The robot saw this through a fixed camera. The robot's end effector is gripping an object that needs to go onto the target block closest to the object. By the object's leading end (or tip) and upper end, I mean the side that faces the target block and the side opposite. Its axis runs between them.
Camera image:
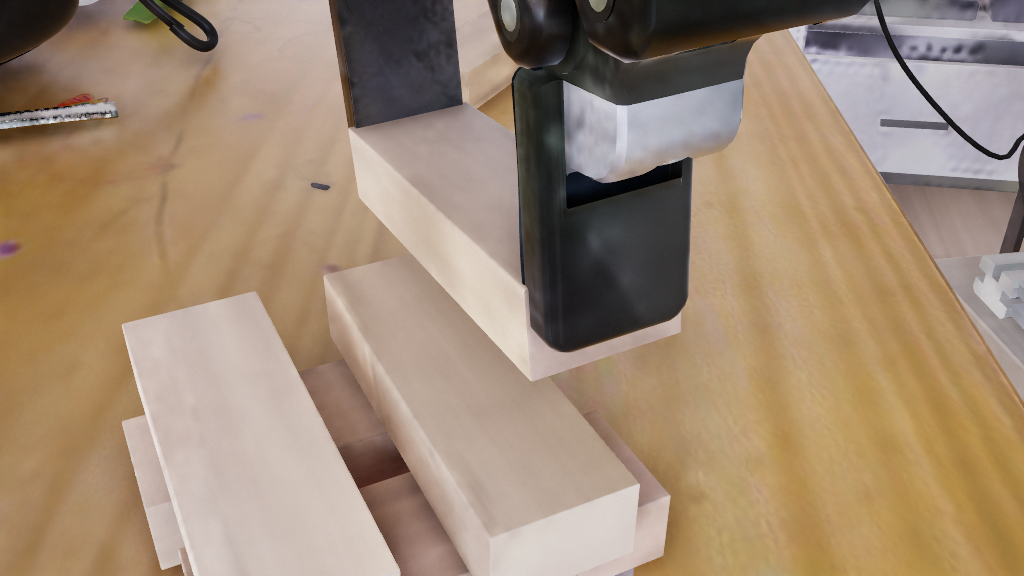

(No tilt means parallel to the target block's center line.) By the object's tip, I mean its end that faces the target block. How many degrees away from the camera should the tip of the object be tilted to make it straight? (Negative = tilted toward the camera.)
5°

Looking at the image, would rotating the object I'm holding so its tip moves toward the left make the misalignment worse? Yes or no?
No

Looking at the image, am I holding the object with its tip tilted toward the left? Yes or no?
No

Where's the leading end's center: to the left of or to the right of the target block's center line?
Right

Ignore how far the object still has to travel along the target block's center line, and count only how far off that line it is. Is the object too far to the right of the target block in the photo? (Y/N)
Y

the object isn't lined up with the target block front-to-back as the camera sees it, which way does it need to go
forward, toward the camera

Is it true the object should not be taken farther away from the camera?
Yes

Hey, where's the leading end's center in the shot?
(496, 255)

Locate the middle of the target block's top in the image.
(460, 365)

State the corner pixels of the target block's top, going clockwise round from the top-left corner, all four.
(320, 274), (441, 244), (643, 484), (488, 541)

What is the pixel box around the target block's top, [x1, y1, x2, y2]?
[320, 244, 643, 541]

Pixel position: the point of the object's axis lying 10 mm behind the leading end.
(491, 201)

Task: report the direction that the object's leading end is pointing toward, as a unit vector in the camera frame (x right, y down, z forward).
[0.07, 0.87, 0.48]

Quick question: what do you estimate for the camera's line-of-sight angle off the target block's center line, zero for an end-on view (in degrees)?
52 deg

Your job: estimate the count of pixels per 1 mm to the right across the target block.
5.9

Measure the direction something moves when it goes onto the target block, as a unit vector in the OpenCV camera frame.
[0.00, 0.83, 0.55]

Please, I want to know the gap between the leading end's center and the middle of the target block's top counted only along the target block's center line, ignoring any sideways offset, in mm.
15.4 mm

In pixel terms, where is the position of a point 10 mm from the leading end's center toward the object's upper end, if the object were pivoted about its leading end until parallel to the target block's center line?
(495, 203)

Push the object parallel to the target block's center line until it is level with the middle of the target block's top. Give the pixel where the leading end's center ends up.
(496, 328)
